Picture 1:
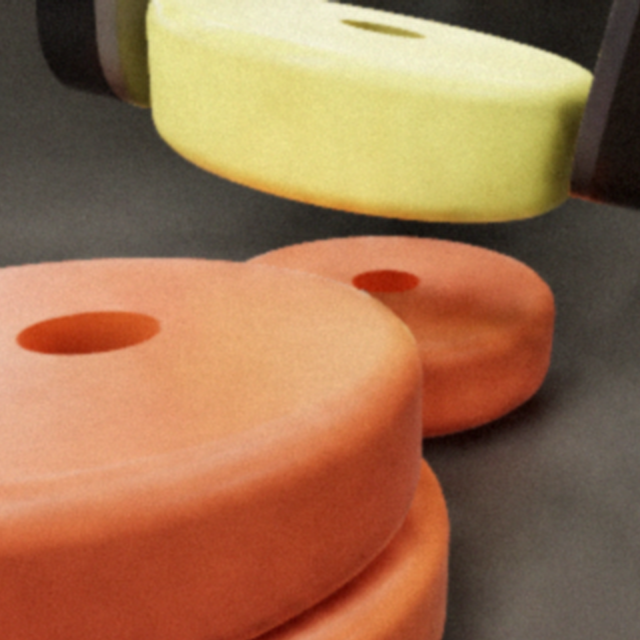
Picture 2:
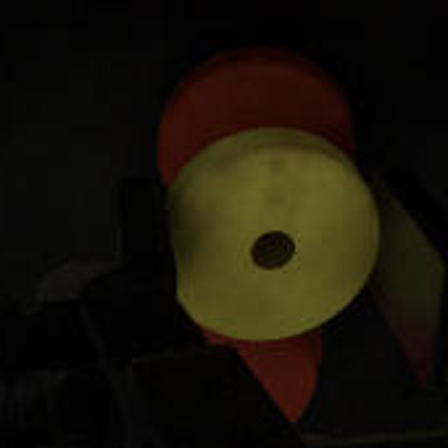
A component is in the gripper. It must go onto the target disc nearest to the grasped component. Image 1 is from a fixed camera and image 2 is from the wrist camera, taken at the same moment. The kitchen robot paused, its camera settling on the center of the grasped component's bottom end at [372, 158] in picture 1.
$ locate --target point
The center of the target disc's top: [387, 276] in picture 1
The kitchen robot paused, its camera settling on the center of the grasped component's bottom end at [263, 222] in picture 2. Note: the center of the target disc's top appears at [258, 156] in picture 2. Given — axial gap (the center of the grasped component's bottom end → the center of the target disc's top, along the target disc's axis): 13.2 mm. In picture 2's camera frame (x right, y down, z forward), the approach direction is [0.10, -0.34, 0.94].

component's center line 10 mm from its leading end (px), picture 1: [385, 33]
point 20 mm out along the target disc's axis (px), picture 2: [263, 206]
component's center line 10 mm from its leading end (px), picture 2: [274, 251]
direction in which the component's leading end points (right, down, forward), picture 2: [-0.04, -0.35, 0.93]
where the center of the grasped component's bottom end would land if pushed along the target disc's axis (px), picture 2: [260, 189]
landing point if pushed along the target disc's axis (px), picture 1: [375, 297]
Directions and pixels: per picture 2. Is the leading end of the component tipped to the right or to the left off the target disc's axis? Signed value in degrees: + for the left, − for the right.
8
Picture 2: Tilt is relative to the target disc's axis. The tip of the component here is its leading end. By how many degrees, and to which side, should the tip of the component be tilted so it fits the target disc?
8° to the right
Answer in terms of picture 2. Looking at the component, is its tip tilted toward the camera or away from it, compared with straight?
toward
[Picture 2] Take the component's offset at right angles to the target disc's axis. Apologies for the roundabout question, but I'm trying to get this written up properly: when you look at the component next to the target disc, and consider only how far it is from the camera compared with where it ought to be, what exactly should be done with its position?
Move it closer to the camera
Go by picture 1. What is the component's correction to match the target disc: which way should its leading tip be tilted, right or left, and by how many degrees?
Right, 7 degrees
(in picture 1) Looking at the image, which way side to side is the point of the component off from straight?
Left
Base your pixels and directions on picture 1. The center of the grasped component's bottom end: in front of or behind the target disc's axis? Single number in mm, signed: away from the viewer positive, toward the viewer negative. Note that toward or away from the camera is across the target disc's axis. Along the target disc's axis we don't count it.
-6.6
